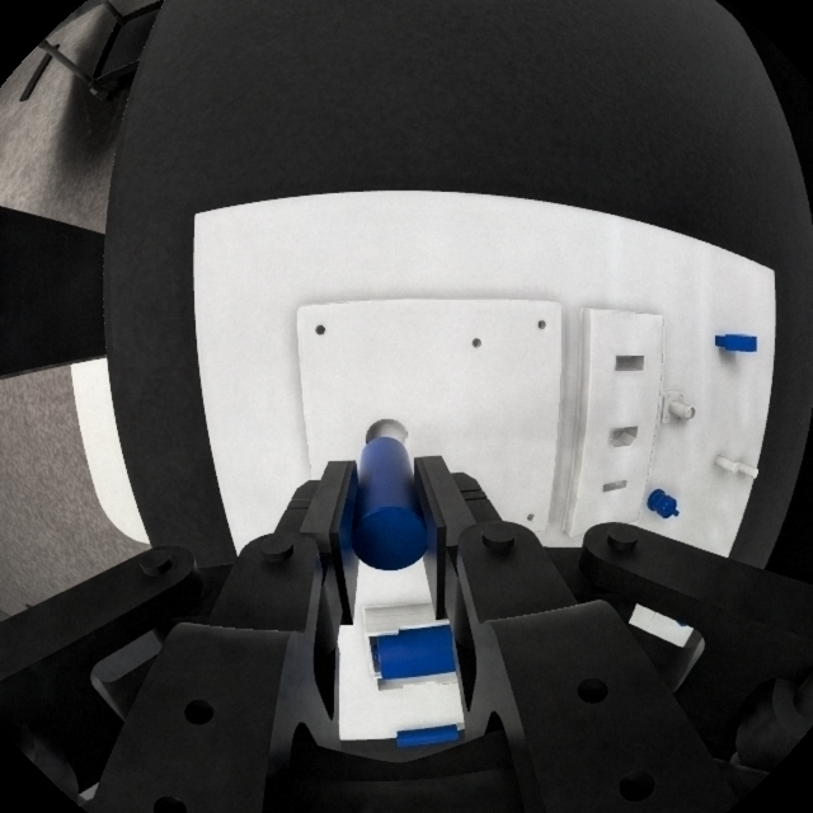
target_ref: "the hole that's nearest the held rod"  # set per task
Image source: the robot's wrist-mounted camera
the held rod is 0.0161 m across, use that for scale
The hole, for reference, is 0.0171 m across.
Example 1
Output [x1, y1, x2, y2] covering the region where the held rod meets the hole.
[290, 400, 470, 580]
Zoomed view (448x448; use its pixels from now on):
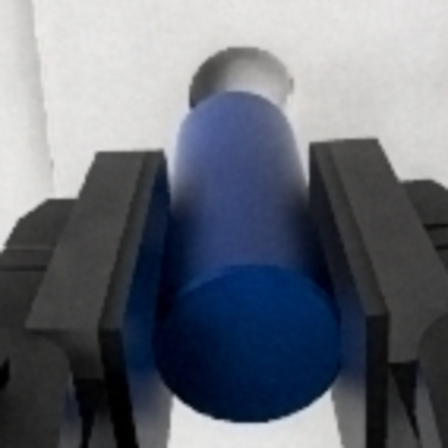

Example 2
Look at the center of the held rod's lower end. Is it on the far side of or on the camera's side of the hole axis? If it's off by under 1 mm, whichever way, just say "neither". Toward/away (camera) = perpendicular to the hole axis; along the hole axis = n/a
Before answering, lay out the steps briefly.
Leading end at [236, 148], hole at [242, 98]
Gap along the axis ≈ 26.7 mm
Pushed straight in, it lands at [228, 88]
Its miss has a component of 11.5 px towards the camera
Scale that way ≈ 5.86 px/mm
Offset = 11.5 / 5.86 = 2.0 mm
=> Camera's side

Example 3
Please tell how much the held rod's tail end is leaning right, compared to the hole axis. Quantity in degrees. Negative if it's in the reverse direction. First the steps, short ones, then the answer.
Leading end at [236, 148]
30 mm back along its center line: [242, 248]
If it were straight, that would be at [249, 253]
The difference has a component of 6.0 px left
At about 9.83 px/mm, that's 6.0 / 9.83 = 0.6 mm
Its tail end leans asin(0.6 / 30) = 1° that way, so its leading end points right
=> -1
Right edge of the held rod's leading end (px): [295, 139]
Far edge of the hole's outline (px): [249, 147]
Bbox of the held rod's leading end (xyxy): [175, 90, 296, 203]
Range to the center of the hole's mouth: 14.4 cm
